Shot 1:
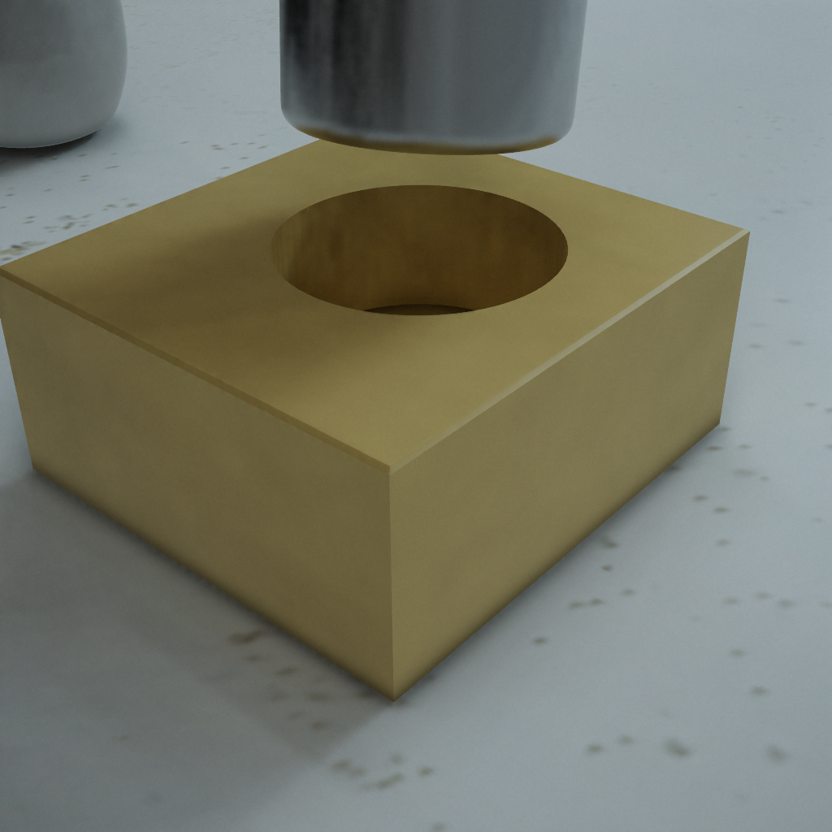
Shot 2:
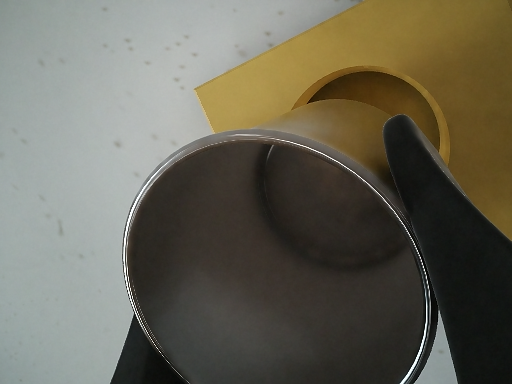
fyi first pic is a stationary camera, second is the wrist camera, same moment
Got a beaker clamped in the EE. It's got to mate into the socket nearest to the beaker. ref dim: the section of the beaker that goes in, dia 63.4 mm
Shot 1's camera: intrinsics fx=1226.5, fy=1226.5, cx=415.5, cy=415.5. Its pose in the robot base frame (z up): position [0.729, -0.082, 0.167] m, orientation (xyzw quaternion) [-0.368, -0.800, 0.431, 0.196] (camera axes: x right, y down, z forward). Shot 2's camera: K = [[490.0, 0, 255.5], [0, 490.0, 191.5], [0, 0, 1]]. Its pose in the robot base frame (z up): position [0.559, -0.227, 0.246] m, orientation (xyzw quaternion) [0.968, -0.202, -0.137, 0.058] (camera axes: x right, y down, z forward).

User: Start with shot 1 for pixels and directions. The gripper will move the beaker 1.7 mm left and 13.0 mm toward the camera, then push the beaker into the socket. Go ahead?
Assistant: No. Swing the beaker's back end 3° left and 10° toward the camera, pivoting on its leading end. Then make that move, and guide it straight in.
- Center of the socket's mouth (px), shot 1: [418, 243]
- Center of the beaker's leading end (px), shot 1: [426, 128]
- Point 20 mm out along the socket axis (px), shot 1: [418, 155]
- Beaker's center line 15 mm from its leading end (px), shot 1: [430, 56]
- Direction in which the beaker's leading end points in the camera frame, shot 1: [-0.05, 0.92, 0.40]
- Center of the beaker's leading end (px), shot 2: [338, 186]
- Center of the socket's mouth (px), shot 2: [361, 150]
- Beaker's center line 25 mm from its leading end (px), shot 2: [322, 209]
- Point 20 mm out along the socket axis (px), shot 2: [359, 155]
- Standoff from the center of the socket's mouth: 21.1 mm
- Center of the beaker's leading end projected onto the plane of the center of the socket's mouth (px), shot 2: [342, 178]
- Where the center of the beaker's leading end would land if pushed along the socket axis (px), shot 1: [426, 218]
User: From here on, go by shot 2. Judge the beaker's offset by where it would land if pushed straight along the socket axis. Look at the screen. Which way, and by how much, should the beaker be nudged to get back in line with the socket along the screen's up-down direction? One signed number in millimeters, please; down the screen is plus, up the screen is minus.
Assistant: -11.1 mm
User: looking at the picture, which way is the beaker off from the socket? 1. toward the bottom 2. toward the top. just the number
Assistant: 1
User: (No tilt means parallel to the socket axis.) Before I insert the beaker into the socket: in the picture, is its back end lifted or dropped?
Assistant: Dropped
